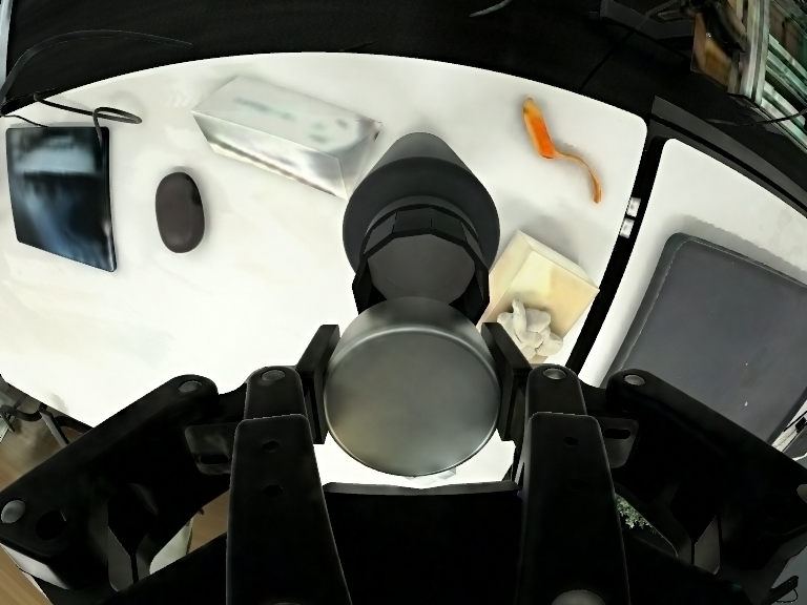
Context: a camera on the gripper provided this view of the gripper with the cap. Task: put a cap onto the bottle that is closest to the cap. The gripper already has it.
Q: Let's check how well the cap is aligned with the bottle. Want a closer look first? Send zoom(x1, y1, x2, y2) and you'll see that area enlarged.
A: zoom(260, 140, 610, 490)
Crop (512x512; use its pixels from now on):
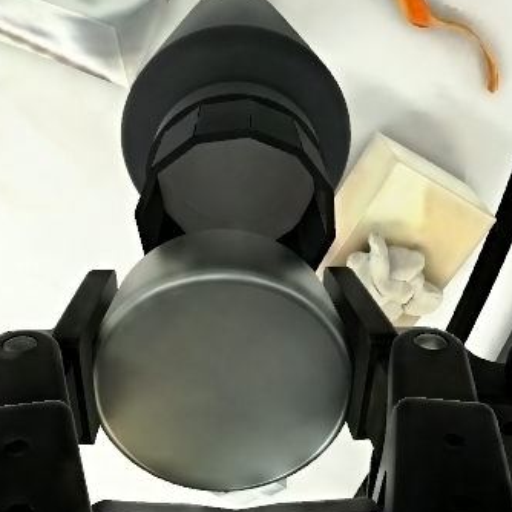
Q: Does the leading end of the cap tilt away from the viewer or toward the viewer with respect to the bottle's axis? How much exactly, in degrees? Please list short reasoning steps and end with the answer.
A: If it were straight, the cap would be seen about 41° from end-on
It's seen about 27° from end-on
Its tail end leans 41 - 27 = 14° toward the viewer, so its leading end points away from the viewer
Answer: 14 degrees away
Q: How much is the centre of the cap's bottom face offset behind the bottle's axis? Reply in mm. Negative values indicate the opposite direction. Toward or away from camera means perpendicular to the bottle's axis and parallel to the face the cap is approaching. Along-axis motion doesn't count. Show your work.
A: Leading end at [221, 338], bottle at [236, 225]
Gap along the axis ≈ 11.2 mm
Pushed straight on, it lands at [222, 307]
Its miss has a component of 81.6 px away from the viewer
Scale that way ≈ 3.71 px/mm
Offset = 81.6 / 3.71 = 22.0 mm
Answer: 22.0
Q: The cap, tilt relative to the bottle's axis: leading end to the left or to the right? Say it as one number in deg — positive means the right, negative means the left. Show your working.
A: Leading end at [221, 338]
20 mm back along its center line: [220, 386]
If it were straight, that would be at [219, 406]
The difference has a component of 1.3 px to the right
At about 5.33 px/mm, that's 1.3 / 5.33 = 0.2 mm
Its tail end leans asin(0.2 / 20) = 1° that way, so its leading end points to the left
Answer: -1
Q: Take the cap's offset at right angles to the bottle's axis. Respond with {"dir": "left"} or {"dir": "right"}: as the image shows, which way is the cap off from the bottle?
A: {"dir": "left"}
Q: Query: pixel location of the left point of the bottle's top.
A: [134, 224]
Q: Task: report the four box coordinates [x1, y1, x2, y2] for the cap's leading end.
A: [110, 228, 334, 429]
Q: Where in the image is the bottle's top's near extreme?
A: [237, 127]
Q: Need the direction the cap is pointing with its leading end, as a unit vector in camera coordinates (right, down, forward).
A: [0.03, -0.27, 0.96]
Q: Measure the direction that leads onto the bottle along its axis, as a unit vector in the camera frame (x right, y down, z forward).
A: [0.04, -0.50, 0.86]
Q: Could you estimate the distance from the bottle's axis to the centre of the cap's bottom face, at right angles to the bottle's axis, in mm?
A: 22.2
